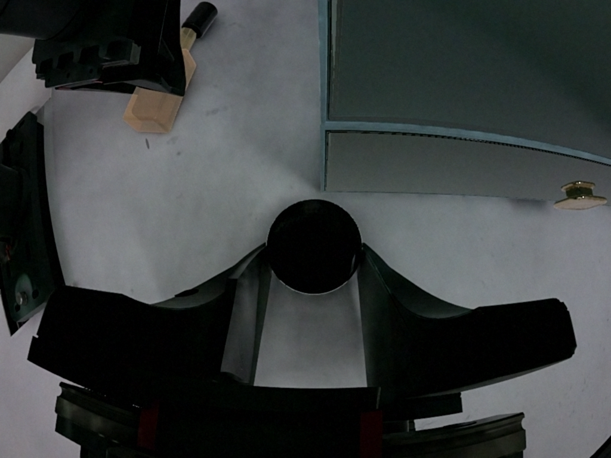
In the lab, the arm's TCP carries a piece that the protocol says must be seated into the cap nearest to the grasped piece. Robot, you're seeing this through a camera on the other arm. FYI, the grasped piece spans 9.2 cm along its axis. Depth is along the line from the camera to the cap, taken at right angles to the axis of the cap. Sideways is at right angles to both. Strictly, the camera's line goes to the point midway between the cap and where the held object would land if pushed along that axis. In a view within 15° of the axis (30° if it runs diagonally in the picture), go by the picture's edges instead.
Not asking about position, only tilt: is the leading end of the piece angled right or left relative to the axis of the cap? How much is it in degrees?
left, 5.0°
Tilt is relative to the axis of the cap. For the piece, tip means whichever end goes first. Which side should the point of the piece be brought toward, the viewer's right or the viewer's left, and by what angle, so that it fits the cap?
The viewer's right, 5.0°
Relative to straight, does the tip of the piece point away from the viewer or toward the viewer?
away
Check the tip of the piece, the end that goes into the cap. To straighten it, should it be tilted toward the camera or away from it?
Toward the camera
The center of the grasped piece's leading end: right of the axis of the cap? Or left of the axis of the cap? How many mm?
left, 1.7 mm
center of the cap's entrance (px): (191, 31)
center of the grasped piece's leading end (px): (187, 33)
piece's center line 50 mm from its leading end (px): (164, 79)
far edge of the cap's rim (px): (188, 36)
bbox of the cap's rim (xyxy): [182, 24, 201, 38]
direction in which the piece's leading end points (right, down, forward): [0.18, -0.97, 0.14]
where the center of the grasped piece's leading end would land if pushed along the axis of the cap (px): (189, 30)
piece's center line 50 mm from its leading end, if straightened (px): (158, 79)
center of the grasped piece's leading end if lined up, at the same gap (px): (189, 34)
